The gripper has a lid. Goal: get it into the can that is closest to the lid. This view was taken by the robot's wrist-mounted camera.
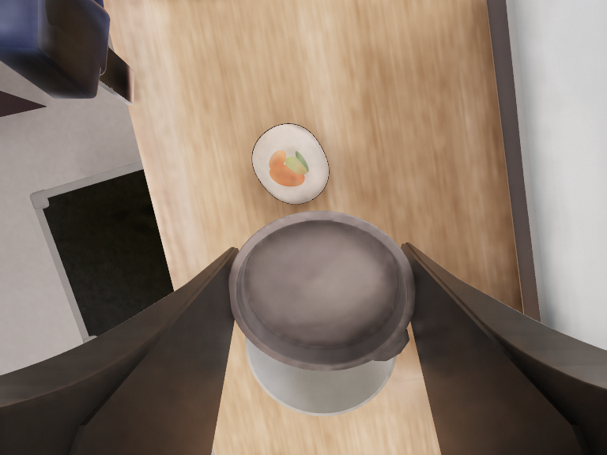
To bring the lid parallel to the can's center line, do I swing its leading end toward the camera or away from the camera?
Away

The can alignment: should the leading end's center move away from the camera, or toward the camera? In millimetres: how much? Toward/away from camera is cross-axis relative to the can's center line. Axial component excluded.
Away, 29 mm

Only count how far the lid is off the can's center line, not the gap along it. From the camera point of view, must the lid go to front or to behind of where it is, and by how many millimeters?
To behind, 29 mm

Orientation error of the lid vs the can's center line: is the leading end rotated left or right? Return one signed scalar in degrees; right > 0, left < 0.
0

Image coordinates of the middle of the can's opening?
(320, 345)

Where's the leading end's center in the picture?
(321, 283)

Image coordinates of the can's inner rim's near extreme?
(322, 274)

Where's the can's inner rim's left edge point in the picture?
(247, 341)

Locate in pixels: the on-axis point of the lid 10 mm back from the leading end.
(320, 299)

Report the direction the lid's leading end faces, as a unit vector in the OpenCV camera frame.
[0.07, -0.39, 0.92]

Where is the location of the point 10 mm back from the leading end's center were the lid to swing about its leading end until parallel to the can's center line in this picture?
(320, 292)

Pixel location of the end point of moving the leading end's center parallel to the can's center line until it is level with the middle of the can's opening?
(321, 277)

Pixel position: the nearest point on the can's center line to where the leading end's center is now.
(319, 355)
